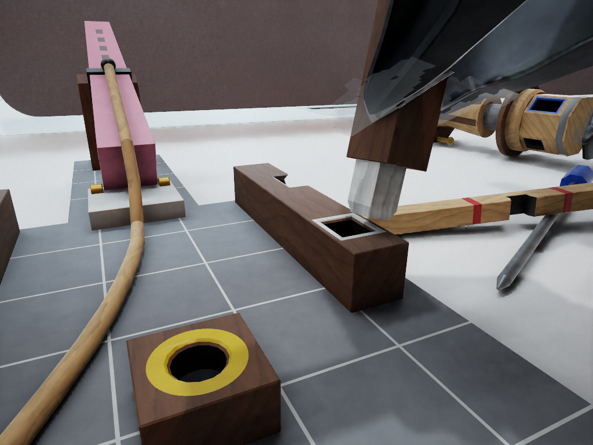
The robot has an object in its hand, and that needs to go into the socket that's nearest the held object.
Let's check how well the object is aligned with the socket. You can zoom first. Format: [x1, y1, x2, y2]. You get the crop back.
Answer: [250, 80, 450, 280]
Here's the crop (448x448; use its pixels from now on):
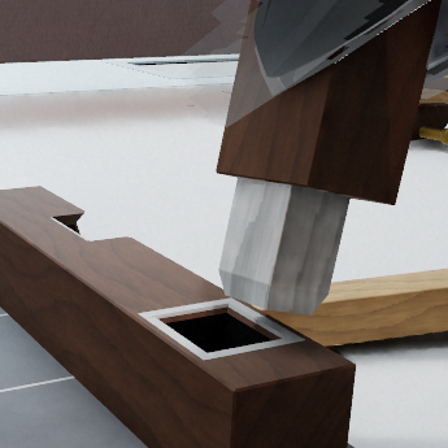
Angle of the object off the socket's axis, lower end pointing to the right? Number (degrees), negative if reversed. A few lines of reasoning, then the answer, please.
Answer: Lower end at (267, 304)
30 mm back along its center line: (316, 80)
If it were straight, that would be at (283, 76)
The difference has a component of 35.1 px to the right
At about 8.05 px/mm, that's 35.1 / 8.05 = 4.4 mm
Its top leans asin(4.4 / 30) = 8° that way, so its lower end points to the left
=> -8
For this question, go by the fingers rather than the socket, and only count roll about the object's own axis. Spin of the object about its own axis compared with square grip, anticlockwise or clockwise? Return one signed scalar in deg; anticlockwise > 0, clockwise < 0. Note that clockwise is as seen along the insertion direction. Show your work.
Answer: Across its lower end, its midline runs from (241, 301) to (291, 307)
Square in the fingers, that would run from (241, 301) to (292, 307)
So it's rolled about 0°
=> 0
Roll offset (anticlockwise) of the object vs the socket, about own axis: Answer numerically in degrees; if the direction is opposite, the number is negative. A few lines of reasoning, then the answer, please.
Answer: Across its lower end, its midline runs from (241, 301) to (291, 307)
Matched to the socket, that would run from (241, 301) to (292, 308)
So it's rolled about 1° anticlockwise
=> 1
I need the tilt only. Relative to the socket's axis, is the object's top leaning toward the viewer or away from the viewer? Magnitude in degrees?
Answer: Away, 14°
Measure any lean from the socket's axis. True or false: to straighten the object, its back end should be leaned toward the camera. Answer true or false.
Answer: true
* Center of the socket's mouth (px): (218, 326)
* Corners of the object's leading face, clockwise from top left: (219, 293), (268, 300), (316, 316), (265, 310)
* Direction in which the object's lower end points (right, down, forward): [-0.19, 0.97, 0.15]
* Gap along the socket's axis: 3.3 mm
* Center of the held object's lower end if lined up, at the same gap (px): (220, 304)
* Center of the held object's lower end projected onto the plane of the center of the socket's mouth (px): (265, 327)
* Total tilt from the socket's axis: 16°
